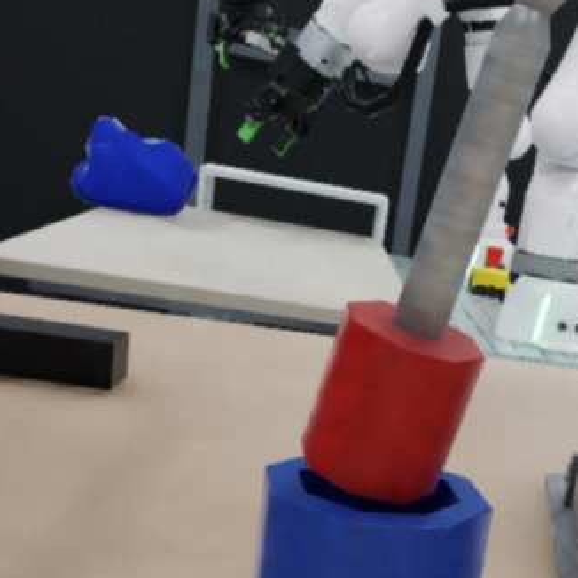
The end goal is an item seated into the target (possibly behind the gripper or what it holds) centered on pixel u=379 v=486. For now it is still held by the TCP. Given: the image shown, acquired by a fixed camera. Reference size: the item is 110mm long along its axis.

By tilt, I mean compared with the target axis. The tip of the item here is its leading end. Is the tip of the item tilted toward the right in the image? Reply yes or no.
no
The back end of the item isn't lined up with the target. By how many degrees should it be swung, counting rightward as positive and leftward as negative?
-10.9°
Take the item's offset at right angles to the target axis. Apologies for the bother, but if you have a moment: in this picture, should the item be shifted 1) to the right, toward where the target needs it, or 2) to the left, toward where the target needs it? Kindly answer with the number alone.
1
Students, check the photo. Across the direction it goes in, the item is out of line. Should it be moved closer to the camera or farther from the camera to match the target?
Farther
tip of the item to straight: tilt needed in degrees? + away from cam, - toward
-7.1°
